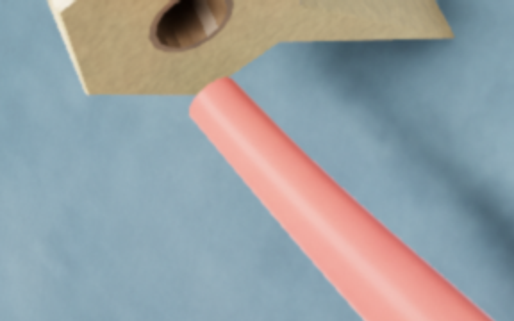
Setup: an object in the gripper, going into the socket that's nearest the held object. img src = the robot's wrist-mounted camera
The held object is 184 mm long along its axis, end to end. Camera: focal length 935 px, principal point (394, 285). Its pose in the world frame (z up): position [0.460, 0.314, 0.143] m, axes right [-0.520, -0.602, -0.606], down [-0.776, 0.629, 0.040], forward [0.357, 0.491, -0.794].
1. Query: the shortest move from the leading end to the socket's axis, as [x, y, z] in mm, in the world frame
[-0.6, -3.7, 1.3]
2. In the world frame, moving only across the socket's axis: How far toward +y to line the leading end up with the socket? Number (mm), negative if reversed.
-3.7
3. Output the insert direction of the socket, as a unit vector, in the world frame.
[0.99, -0.15, 0.00]
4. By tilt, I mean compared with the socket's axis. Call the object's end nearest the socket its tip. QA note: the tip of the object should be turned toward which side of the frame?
Right
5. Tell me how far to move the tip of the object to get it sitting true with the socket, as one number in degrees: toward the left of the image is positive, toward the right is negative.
-16.9°
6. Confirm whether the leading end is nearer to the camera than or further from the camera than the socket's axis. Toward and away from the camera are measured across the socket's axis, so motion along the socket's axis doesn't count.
further
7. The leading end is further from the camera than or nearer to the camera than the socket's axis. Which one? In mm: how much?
3.4 mm further
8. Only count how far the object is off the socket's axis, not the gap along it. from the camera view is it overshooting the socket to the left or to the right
to the left
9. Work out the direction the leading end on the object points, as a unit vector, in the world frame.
[0.97, 0.03, 0.24]
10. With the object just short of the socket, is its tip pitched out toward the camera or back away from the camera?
Out toward the camera
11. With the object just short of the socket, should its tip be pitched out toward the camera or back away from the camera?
Back away from the camera
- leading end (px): (211, 98)
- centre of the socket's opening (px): (191, 20)
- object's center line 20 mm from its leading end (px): (304, 198)
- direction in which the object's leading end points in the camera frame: [-0.67, -0.72, 0.17]
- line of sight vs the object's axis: 64.7°
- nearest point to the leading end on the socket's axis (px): (219, 80)
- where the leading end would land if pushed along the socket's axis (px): (184, 39)
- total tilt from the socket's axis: 17.5°
